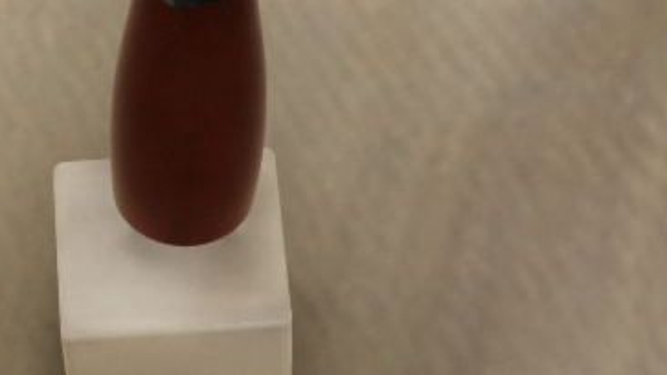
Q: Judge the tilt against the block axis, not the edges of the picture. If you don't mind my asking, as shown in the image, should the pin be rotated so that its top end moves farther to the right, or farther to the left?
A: Its top end should move 4° farther to the left.

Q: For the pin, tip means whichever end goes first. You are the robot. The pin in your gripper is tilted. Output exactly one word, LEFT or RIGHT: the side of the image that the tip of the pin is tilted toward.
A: LEFT

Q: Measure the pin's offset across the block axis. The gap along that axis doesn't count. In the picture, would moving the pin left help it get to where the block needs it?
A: Yes
